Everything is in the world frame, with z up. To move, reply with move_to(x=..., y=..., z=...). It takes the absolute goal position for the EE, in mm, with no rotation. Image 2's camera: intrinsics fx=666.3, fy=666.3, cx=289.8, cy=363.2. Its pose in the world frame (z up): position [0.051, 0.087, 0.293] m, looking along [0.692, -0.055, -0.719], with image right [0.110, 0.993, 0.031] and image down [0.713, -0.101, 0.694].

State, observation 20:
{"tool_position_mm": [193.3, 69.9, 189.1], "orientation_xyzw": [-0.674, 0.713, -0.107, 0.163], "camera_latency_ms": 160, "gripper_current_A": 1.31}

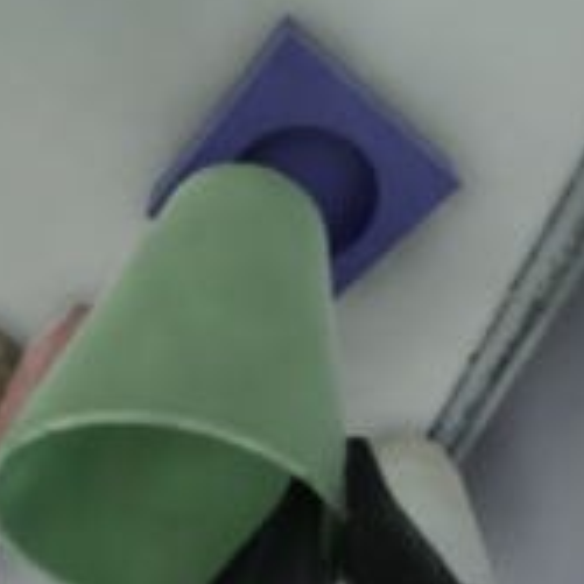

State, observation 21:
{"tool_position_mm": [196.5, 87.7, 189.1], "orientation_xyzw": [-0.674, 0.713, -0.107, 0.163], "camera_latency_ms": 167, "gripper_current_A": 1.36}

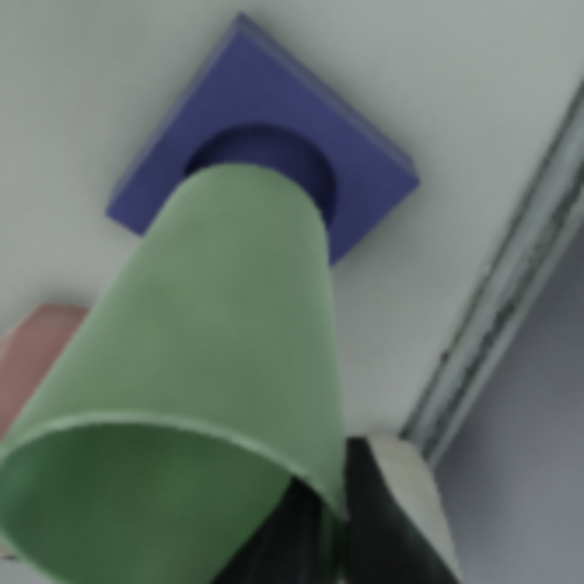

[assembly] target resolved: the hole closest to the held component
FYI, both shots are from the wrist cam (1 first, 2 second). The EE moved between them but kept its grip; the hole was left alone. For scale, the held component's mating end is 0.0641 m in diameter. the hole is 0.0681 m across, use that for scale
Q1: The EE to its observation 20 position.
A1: move_to(x=193.3, y=69.9, z=189.1)
